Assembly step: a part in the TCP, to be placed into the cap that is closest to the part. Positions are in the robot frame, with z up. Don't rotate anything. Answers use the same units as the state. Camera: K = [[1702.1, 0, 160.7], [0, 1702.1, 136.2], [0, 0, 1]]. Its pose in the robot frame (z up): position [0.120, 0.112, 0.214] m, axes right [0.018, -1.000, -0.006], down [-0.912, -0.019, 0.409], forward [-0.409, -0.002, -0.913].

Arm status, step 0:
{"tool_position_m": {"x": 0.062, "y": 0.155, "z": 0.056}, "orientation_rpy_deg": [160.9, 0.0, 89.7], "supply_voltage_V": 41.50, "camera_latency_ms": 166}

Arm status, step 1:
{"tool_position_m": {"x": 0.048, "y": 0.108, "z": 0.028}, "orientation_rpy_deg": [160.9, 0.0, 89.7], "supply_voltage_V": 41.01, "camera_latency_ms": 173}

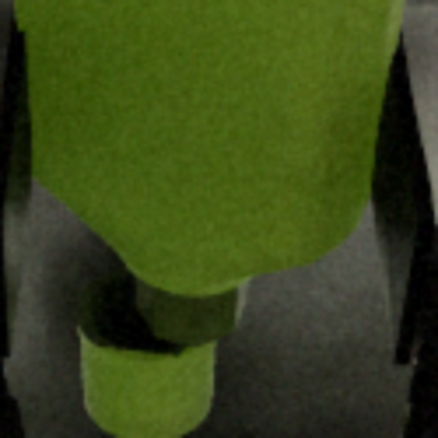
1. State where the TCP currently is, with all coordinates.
{"x": 0.048, "y": 0.108, "z": 0.028}

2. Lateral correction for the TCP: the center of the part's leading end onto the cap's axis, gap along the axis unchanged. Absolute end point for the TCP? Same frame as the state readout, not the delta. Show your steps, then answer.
Now at {"x": 0.048, "y": 0.108, "z": 0.028}
Move by {"x": 0.001, "y": 0.006, "z": -0.003}
x: 0.048 + 0.001 = 0.049
y: 0.108 + 0.006 = 0.114
z: 0.028 - 0.003 = 0.025
=> {"x": 0.049, "y": 0.114, "z": 0.025}

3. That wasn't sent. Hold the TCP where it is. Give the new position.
{"x": 0.048, "y": 0.108, "z": 0.028}

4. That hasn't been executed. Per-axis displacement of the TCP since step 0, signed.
{"x": -0.014, "y": -0.047, "z": -0.028}
